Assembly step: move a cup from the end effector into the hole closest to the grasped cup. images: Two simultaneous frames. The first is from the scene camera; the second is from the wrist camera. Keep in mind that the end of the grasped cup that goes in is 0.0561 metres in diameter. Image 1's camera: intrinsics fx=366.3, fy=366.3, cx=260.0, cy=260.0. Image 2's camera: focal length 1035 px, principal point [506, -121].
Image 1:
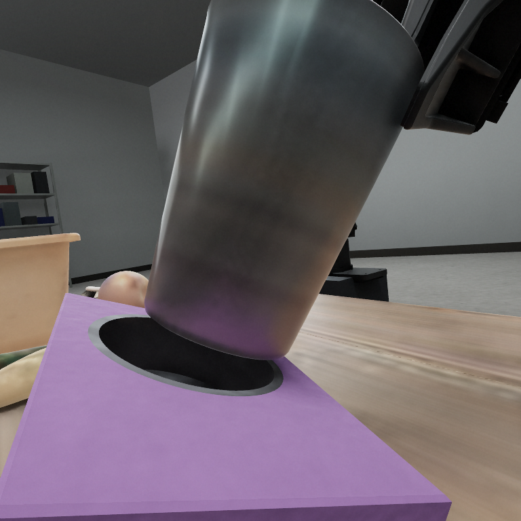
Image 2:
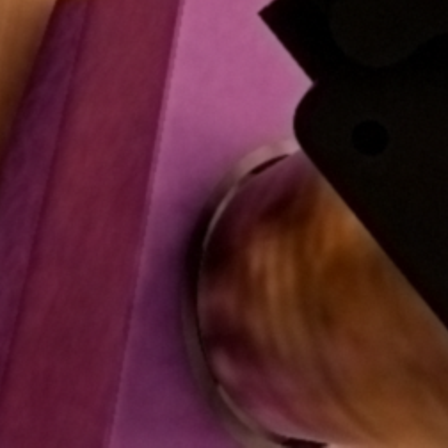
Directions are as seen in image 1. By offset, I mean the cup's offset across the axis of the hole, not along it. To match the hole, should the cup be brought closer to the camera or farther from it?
Closer
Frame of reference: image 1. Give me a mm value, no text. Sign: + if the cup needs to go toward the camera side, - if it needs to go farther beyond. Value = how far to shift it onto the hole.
4.6
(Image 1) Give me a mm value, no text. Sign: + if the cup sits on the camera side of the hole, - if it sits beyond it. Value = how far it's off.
-4.6
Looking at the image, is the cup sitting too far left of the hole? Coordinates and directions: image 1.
No
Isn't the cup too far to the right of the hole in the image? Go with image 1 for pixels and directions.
Yes
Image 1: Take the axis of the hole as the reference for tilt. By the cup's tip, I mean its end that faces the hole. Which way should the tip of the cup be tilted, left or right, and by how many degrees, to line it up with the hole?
Right, 2 degrees
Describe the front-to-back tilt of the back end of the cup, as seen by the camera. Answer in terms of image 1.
Leaning away from the camera
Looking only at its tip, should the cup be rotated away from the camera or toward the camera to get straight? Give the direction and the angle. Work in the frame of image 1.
Away from the camera, 2°
